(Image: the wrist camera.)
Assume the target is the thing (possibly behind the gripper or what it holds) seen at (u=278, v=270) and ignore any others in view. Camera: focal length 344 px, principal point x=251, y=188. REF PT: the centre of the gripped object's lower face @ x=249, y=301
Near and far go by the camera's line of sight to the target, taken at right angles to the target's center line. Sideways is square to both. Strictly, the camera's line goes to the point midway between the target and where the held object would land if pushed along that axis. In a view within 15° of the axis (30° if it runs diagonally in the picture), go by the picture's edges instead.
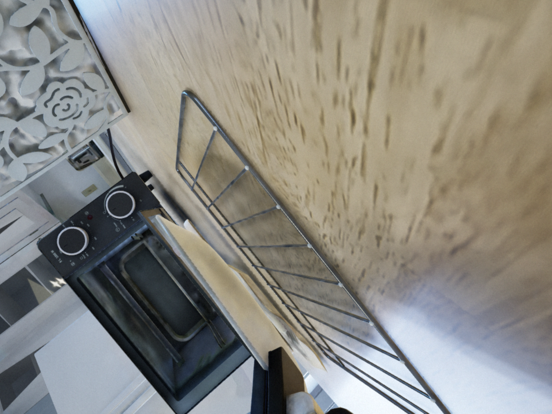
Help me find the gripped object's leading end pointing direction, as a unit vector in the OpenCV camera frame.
[0.78, -0.57, 0.26]
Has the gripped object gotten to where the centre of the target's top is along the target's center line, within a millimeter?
no
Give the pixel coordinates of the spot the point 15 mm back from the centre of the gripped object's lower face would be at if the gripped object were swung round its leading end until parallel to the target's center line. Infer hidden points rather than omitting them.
x=233, y=316
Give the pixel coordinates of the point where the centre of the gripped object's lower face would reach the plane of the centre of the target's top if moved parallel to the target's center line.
x=282, y=270
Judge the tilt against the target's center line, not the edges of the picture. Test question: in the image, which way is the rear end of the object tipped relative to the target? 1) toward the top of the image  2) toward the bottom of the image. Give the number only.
1
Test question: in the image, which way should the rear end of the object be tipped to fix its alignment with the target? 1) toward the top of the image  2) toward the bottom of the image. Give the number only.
2
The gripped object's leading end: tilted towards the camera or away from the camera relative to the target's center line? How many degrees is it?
towards, 0.5°
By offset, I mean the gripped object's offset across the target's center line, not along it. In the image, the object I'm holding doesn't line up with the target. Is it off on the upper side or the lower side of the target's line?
lower
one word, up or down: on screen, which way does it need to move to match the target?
up
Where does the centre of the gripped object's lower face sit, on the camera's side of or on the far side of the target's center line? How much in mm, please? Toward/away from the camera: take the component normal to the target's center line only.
Hard to tell from this view: probably between 12 mm to the camera's side and 5 mm to the far side. I'd look again from closer, or from another side.
